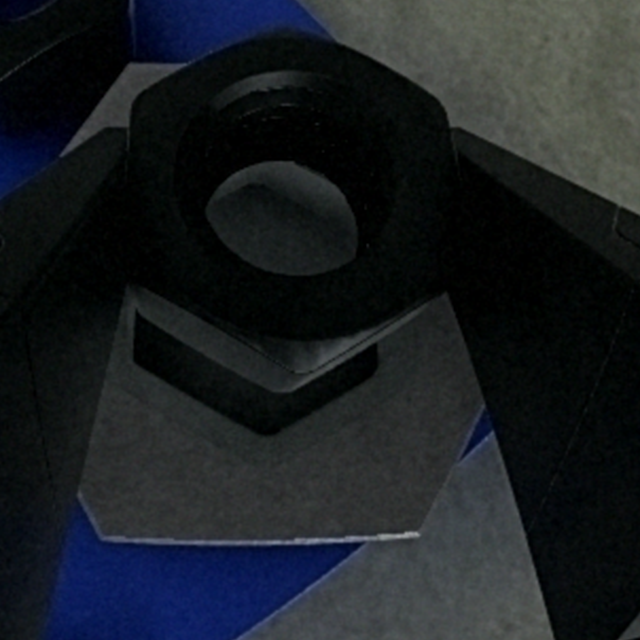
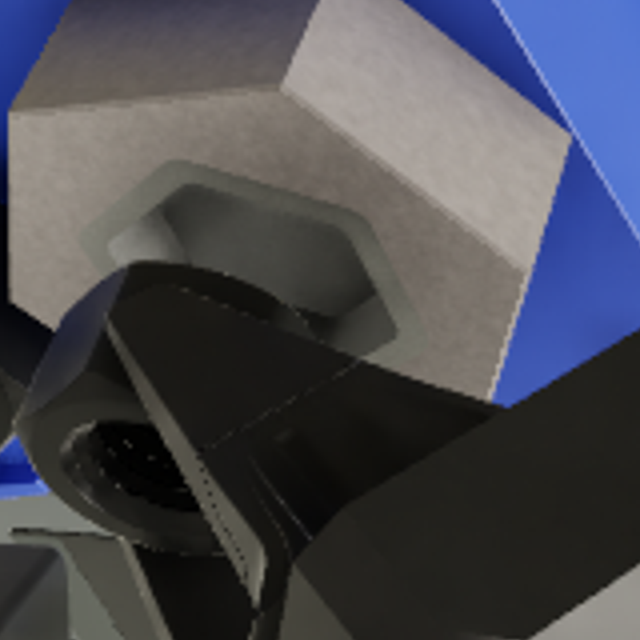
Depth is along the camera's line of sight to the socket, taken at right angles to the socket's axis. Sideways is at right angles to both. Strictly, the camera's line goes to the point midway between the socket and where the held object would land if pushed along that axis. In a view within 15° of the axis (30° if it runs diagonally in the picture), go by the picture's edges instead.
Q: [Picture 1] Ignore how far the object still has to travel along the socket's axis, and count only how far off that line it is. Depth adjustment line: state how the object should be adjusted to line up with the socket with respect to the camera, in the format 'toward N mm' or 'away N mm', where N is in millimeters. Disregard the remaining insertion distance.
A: toward 3 mm
